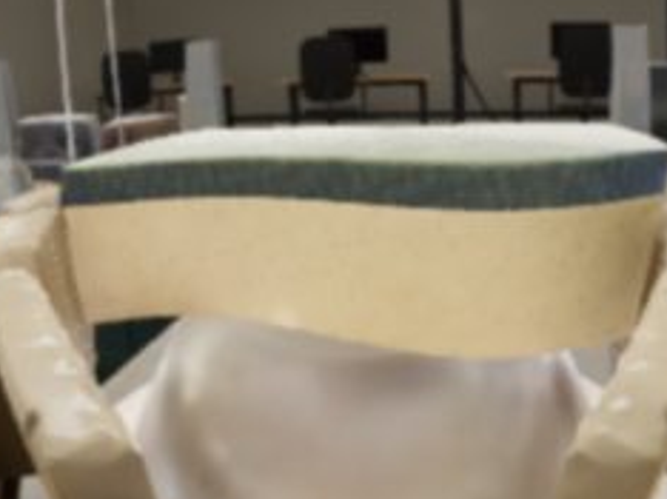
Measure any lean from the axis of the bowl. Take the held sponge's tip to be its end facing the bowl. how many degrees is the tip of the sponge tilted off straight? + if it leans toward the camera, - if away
+3°
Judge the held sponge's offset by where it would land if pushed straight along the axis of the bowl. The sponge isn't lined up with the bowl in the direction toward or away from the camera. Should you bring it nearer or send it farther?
Farther
